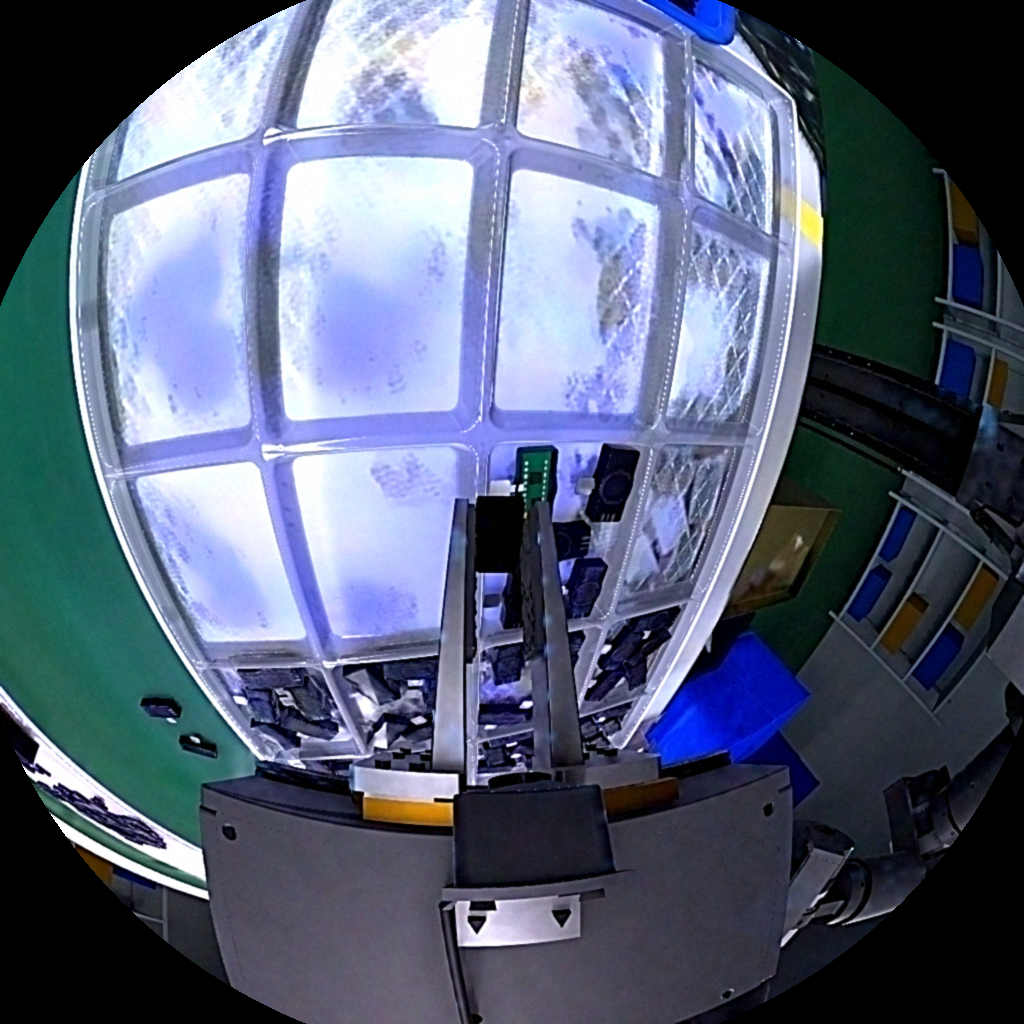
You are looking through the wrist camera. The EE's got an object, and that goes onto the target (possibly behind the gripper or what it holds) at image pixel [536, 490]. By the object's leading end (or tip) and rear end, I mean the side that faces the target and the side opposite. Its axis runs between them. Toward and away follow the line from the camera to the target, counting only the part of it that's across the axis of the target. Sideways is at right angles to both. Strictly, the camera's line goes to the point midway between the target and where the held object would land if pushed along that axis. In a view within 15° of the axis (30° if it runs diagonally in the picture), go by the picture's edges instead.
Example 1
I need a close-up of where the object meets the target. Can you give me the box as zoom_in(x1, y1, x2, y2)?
zoom_in(350, 360, 620, 630)
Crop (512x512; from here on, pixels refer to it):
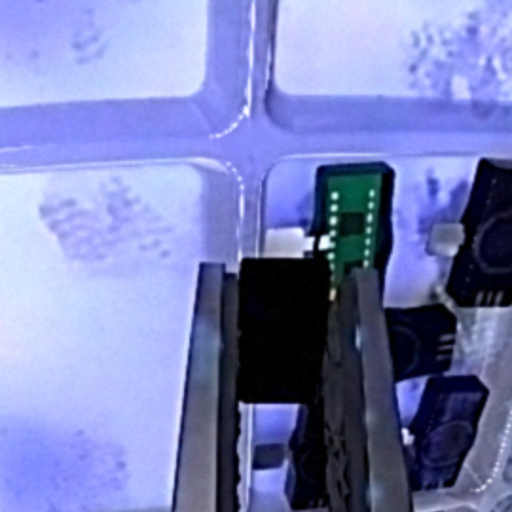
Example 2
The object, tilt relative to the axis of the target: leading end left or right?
right
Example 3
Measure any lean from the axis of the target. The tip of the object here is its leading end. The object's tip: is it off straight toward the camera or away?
Toward, by 2°.
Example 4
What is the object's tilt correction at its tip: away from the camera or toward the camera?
The tip needs 2° away from the camera.
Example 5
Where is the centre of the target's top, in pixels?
(354, 247)
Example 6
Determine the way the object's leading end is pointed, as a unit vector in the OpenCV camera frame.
[-0.06, -0.63, 0.77]
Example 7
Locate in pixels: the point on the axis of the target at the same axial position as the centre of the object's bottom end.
(387, 288)
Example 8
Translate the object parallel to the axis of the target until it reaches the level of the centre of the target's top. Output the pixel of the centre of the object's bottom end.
(258, 286)
